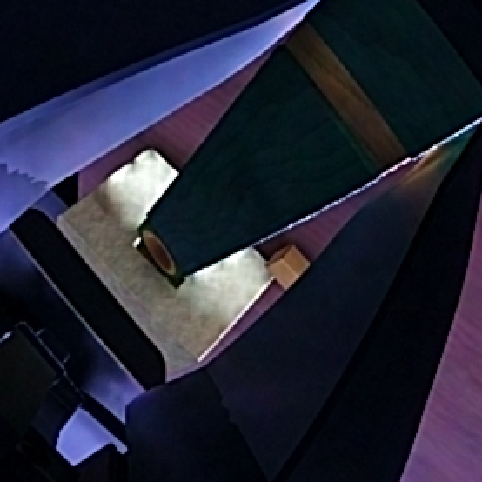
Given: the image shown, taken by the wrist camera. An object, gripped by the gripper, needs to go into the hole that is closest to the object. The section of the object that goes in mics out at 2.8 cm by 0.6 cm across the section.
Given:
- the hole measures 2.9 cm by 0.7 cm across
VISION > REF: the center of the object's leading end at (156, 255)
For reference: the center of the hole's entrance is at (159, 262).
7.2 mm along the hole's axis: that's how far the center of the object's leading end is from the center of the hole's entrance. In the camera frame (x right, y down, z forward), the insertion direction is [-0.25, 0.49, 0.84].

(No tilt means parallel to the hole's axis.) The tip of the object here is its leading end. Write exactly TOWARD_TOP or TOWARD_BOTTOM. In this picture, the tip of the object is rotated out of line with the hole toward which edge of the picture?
TOWARD_TOP
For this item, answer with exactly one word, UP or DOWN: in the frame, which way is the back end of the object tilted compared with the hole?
DOWN
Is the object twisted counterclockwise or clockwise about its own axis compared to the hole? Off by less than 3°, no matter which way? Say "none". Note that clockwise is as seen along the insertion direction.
clockwise
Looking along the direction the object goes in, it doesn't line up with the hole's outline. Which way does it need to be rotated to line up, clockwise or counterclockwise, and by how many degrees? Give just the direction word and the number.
counterclockwise 8.0
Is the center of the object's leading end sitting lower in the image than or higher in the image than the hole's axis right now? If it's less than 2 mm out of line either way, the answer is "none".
none
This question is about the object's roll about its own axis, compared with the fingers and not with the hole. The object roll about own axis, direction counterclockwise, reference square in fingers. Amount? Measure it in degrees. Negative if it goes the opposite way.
-7.1
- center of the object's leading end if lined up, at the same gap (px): (163, 256)
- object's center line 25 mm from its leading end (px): (171, 243)
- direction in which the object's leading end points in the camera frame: [-0.23, 0.34, 0.91]
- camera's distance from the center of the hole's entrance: 21.5 cm
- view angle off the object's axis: 17.0°
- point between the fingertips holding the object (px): (404, 48)
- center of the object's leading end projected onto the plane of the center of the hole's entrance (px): (152, 260)
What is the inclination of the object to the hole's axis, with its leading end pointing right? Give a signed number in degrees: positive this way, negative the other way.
0.9
